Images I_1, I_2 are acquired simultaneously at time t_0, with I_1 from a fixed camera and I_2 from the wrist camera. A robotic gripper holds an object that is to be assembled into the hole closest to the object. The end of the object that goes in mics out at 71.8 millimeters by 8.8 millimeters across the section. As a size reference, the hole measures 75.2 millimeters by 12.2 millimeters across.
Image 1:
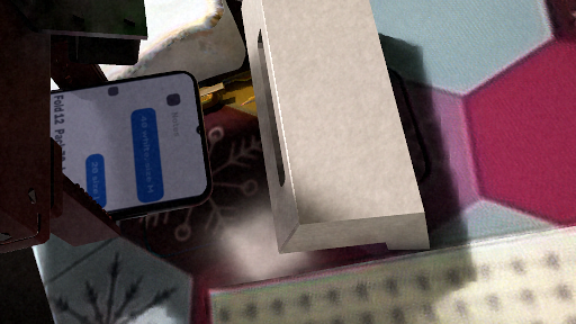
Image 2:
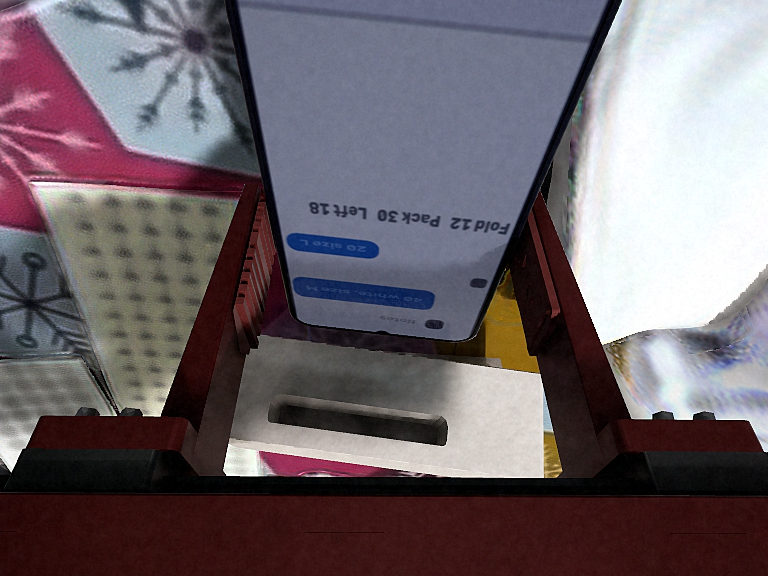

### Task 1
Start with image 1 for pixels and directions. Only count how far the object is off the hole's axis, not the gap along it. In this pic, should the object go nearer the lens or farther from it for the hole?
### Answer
Nearer
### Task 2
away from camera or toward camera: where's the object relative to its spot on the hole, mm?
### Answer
away from camera, 31.0 mm
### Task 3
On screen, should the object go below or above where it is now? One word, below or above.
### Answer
above
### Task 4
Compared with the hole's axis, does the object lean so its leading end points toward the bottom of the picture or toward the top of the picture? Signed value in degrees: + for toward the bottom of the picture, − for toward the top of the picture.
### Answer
-6.1
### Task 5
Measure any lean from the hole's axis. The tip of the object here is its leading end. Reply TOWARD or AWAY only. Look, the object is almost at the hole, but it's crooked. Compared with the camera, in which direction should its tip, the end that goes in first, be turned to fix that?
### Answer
AWAY
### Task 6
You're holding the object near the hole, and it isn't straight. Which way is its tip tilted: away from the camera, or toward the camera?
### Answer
toward
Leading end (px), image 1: [205, 132]
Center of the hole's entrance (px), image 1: [270, 105]
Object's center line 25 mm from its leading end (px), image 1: [154, 141]
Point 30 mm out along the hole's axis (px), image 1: [201, 108]
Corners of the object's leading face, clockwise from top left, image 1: [196, 74], [199, 82], [214, 195], [212, 189]
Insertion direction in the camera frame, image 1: [0.97, -0.07, 0.23]
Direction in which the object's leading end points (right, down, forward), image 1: [0.98, -0.17, 0.07]
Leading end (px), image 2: [382, 327]
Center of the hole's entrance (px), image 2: [358, 419]
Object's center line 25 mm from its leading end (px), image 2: [386, 292]
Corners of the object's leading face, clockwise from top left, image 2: [305, 309], [461, 327], [461, 345], [302, 327]
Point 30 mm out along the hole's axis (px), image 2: [359, 407]
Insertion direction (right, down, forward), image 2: [-0.06, 0.39, 0.92]
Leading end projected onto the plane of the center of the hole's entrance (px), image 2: [379, 346]
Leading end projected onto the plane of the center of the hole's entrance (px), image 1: [258, 129]
